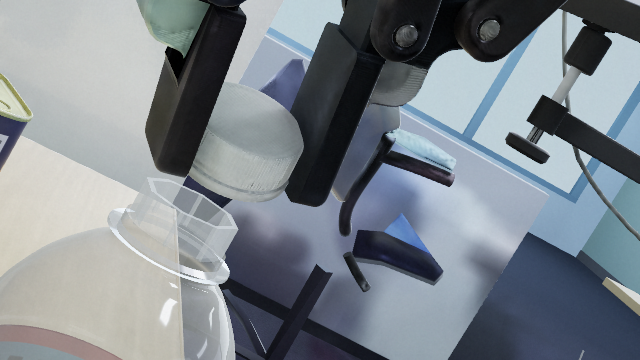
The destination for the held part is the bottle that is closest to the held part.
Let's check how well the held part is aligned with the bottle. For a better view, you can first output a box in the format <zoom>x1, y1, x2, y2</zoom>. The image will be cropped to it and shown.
<zoom>70, 60, 320, 310</zoom>
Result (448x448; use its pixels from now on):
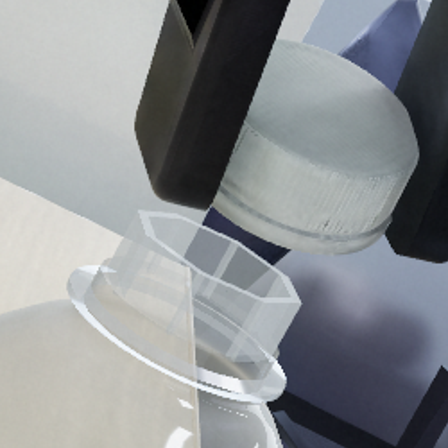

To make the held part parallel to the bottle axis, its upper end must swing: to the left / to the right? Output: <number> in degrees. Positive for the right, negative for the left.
+2

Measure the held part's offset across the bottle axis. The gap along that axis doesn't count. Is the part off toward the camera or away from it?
away

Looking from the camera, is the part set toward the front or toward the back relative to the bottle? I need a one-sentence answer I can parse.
It is set toward the back.

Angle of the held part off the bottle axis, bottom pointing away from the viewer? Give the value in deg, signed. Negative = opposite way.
+22

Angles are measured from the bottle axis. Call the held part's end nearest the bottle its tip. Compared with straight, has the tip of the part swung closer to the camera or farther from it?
farther
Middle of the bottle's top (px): [219, 256]
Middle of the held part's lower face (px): [284, 178]
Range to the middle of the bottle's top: 21.9 cm
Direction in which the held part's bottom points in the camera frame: [-0.43, 0.73, 0.52]
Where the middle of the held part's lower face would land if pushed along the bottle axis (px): [239, 259]
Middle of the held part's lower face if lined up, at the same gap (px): [265, 173]
